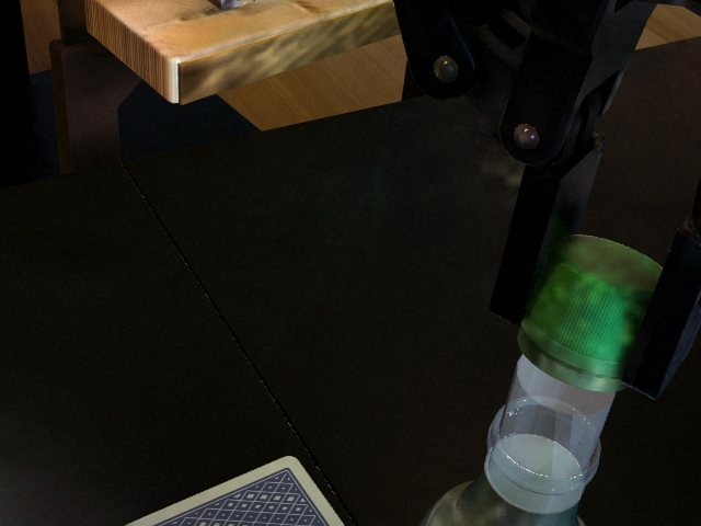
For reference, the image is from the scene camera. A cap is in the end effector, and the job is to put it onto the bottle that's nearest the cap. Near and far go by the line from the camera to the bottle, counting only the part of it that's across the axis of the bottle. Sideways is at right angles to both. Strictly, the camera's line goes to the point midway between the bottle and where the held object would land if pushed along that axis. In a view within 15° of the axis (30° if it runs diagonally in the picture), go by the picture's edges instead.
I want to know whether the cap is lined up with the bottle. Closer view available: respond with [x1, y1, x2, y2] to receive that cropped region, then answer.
[421, 190, 701, 470]
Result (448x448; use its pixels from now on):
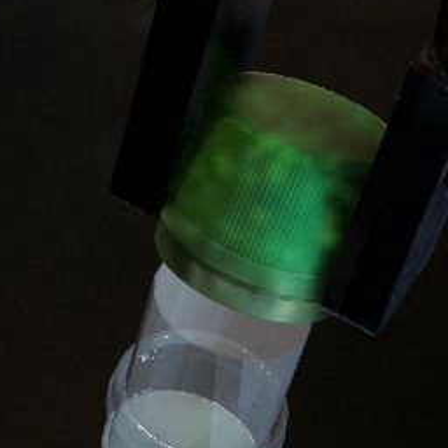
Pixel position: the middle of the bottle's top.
(232,299)
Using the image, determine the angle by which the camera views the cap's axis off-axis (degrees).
63.3
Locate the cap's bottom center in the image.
(246,267)
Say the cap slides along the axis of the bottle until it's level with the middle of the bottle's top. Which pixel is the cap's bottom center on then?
(237,294)
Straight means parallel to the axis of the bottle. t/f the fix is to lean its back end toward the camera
true
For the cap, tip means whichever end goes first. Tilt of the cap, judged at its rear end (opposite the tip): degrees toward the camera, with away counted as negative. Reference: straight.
-15.6°
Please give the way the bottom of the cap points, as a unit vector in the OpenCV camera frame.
[-0.24, 0.87, 0.44]
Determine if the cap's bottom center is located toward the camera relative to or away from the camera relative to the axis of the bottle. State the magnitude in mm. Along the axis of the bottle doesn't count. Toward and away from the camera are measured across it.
1.2 mm away
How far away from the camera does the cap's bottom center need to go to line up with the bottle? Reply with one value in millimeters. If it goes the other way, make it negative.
-1.2
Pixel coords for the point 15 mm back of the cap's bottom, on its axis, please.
(287,168)
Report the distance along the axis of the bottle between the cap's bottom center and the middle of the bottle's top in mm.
5.0 mm
